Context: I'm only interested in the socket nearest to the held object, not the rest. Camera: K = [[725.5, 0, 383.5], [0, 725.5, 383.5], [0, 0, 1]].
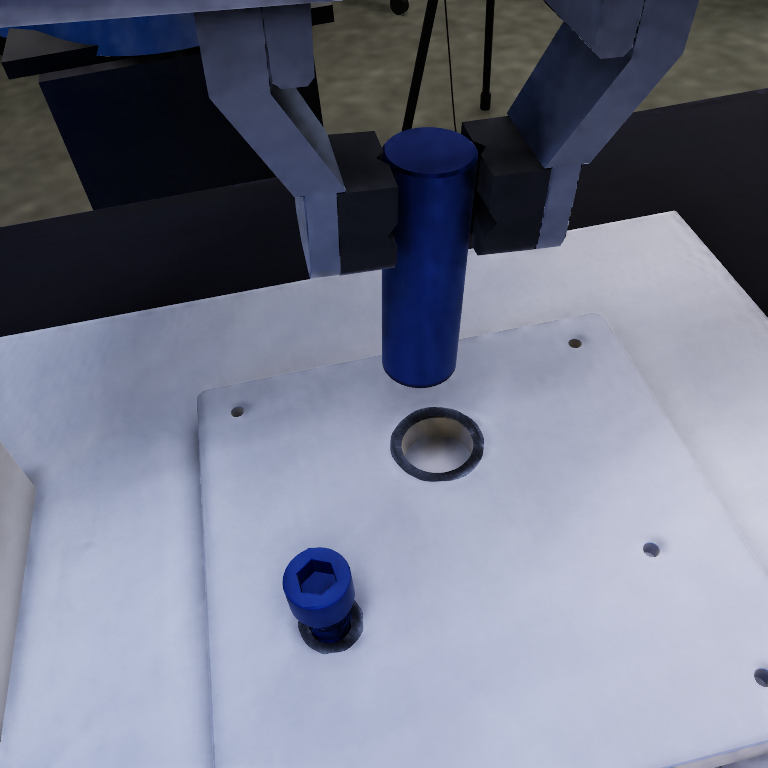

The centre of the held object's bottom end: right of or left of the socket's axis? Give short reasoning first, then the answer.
Lower end at (419, 362), socket at (437, 443)
Gap along the axis ≈ 27.3 mm
Pushed straight in, it lands at (422, 441)
Its miss has a component of 14.4 px left
Scale that way ≈ 4.19 px/mm
Offset = 14.4 / 4.19 = 3.4 mm
Answer: Left
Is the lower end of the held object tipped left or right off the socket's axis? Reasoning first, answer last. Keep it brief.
Lower end at (419, 362)
30 mm back along its center line: (424, 246)
If it were straight, that would be at (413, 247)
The difference has a component of 11.3 px right
At about 5.53 px/mm, that's 11.3 / 5.53 = 2.0 mm
Its back end leans asin(2.0 / 30) = 4° that way, so its lower end points left
Answer: Left
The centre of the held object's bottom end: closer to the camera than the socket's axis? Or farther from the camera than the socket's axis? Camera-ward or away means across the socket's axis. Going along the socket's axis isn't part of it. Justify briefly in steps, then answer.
Lower end at (419, 362), socket at (437, 443)
Gap along the axis ≈ 27.3 mm
Pushed straight in, it lands at (422, 441)
Its miss has a component of 2.2 px farther from the camera
Scale that way ≈ 3.33 px/mm
Offset = 2.2 / 3.33 = 0.7 mm
Answer: Farther
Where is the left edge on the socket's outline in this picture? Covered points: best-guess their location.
(401, 444)
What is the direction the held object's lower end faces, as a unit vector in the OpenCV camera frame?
[0.00, 0.68, 0.74]
